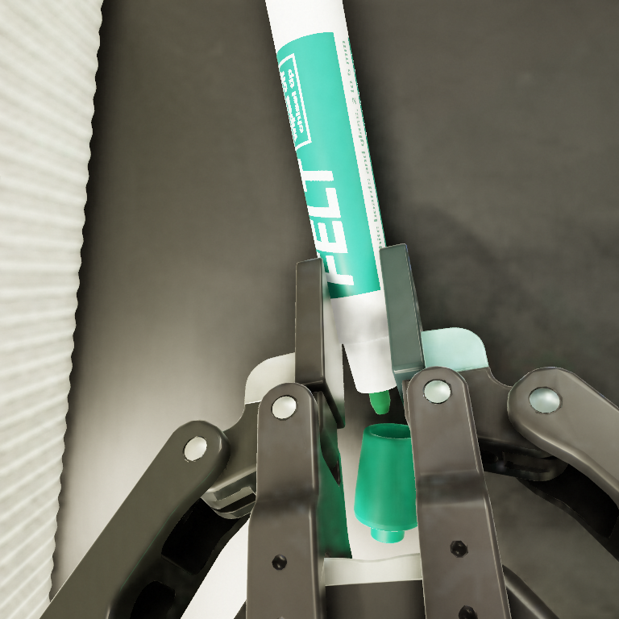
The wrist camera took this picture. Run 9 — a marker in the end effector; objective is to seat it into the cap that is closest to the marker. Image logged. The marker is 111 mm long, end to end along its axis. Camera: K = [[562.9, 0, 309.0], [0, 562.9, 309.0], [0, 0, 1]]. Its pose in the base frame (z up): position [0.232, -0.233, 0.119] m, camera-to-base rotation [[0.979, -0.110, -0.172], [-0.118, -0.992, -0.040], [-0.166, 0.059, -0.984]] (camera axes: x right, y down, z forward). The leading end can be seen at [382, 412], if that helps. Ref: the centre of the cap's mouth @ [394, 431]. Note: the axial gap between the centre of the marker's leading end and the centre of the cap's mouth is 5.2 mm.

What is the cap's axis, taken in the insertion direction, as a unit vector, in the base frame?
[-0.16, -0.99, 0.00]
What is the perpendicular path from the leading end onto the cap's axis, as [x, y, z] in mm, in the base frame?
[3.1, -0.5, -2.1]
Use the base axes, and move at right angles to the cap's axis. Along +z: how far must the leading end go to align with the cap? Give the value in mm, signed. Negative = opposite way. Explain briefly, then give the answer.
Move right ≈ 3.2 mm, along [0.99, -0.16, -0.01]
Move farther from the camera ≈ 2.1 mm, along [-0.01, 0.00, -1.00]
z: 3.2 × -0.01 + 2.1 × -1.0 = -2.1 mm
Answer: -2.1
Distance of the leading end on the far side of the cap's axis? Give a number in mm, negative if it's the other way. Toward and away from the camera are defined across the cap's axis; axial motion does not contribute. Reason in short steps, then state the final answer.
Leading end at [382, 412], cap at [394, 431]
Gap along the axis ≈ 5.2 mm
Pushed straight in, it lands at [381, 432]
Its miss has a component of 2.2 px closer to the camera
Scale that way ≈ 1.04 px/mm
Offset = 2.2 / 1.04 = 2.1 mm
Answer: -2.1
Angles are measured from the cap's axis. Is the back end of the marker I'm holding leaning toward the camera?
Yes.
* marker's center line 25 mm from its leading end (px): [364, 320]
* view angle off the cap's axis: 74°
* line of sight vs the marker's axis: 73°
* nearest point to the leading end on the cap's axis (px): [395, 412]
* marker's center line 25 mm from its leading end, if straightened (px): [387, 318]
